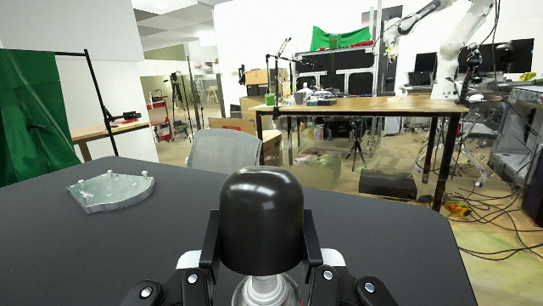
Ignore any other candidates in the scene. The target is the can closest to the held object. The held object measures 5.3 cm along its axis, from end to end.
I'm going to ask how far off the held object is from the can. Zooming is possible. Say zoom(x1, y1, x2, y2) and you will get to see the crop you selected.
zoom(210, 136, 380, 306)
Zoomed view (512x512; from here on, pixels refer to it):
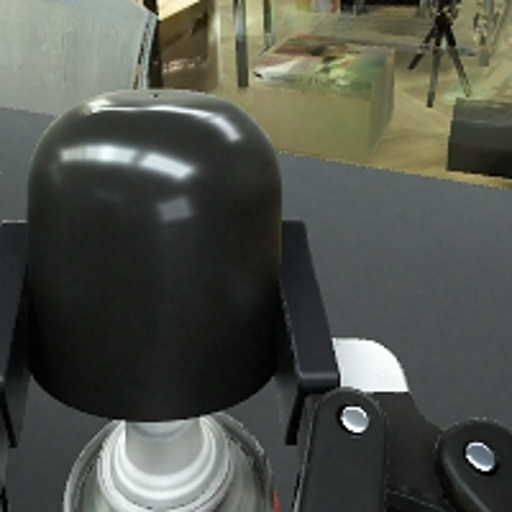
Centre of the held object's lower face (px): (155, 344)
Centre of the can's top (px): (160, 409)
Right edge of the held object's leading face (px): (277, 338)
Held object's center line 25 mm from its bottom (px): (155, 229)
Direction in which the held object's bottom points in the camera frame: [-0.01, 1.00, 0.09]
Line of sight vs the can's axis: 44.2°
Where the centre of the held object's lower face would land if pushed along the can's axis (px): (163, 426)
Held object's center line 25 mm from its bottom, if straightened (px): (144, 242)
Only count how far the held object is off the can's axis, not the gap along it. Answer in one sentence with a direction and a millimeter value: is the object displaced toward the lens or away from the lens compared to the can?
It is displaced 5 mm toward the lens.
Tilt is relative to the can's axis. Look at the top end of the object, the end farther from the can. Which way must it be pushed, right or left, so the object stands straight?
Left
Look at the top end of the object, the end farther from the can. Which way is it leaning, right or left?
Right
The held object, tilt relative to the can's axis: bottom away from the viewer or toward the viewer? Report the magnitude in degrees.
Toward, 12.7°
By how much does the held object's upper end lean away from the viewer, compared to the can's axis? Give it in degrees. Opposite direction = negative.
12.7
